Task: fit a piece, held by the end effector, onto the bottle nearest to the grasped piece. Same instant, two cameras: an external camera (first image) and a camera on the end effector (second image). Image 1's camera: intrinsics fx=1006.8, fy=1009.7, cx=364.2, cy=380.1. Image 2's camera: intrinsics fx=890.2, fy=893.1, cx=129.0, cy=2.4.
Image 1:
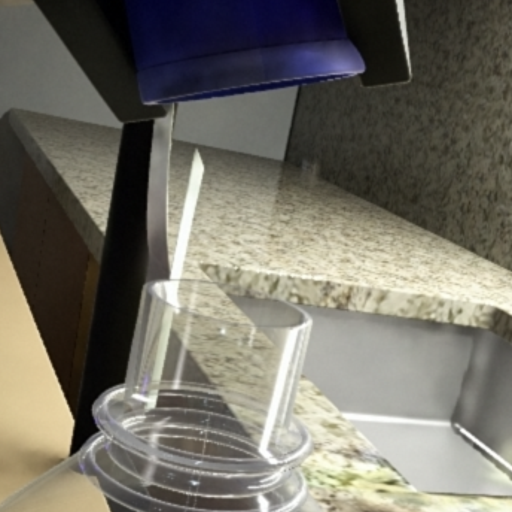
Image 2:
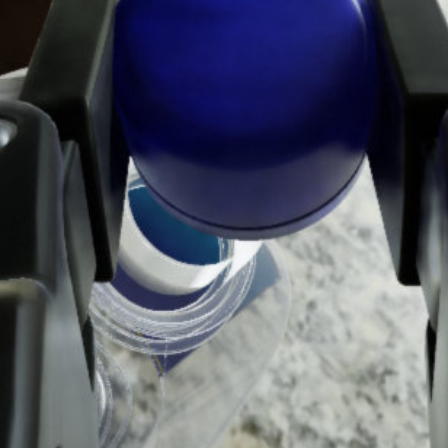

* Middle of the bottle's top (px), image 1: (228, 303)
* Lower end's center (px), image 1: (254, 88)
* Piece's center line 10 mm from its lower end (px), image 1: (242, 11)
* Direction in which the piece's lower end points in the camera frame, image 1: [0.14, 0.96, 0.26]
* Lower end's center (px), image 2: (246, 125)
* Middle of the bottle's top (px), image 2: (194, 197)
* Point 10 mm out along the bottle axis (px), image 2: (212, 172)
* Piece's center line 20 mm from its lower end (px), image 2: (238, 44)
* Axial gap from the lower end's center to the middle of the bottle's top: 30.6 mm
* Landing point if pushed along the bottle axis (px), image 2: (184, 210)
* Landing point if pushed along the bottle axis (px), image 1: (214, 303)
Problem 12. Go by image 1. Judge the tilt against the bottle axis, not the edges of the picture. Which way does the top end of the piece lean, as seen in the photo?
Left
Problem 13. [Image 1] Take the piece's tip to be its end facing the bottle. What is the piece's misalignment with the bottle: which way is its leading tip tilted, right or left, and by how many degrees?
Right, 21 degrees
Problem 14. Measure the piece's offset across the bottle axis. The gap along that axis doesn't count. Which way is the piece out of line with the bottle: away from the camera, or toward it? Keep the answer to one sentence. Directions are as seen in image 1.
It is out of line toward the camera.
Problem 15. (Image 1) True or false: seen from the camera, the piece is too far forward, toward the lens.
True
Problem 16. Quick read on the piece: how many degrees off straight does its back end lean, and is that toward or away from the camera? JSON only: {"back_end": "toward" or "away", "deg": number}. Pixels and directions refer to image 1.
{"back_end": "away", "deg": 3}
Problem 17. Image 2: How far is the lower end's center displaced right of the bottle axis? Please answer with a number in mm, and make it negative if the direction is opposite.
-1.8
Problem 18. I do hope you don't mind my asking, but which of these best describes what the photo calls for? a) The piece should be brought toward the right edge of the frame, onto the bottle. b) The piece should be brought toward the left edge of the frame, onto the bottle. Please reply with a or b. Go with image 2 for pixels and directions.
a
